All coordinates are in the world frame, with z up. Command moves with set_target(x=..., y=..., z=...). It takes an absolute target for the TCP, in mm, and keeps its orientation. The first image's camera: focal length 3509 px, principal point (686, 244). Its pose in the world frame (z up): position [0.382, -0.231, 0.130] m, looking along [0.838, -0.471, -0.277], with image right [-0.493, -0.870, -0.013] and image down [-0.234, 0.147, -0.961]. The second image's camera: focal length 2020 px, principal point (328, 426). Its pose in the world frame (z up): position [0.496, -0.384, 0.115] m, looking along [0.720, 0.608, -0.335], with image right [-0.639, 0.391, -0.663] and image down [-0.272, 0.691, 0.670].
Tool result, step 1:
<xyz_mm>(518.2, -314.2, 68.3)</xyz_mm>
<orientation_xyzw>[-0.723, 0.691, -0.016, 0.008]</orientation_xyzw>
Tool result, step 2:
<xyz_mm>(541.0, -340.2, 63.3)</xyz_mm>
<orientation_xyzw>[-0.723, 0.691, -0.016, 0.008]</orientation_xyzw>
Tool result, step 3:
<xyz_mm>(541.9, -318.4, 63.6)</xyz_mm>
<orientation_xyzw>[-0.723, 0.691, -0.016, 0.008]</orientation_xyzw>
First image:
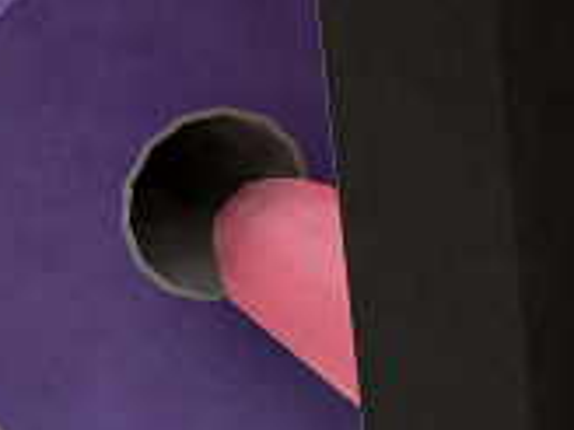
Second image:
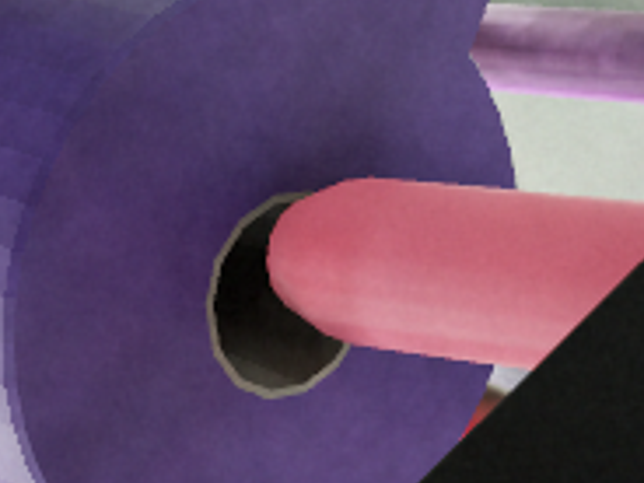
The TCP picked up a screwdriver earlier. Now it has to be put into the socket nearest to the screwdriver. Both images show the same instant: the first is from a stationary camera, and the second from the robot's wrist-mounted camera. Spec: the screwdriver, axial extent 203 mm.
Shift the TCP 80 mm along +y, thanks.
set_target(x=541.9, y=-238.4, z=63.6)

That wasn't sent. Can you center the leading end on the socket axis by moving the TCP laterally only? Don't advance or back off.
set_target(x=541.9, y=-316.0, z=65.3)

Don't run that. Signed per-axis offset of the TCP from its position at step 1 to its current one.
(23.7, -4.2, -4.7)
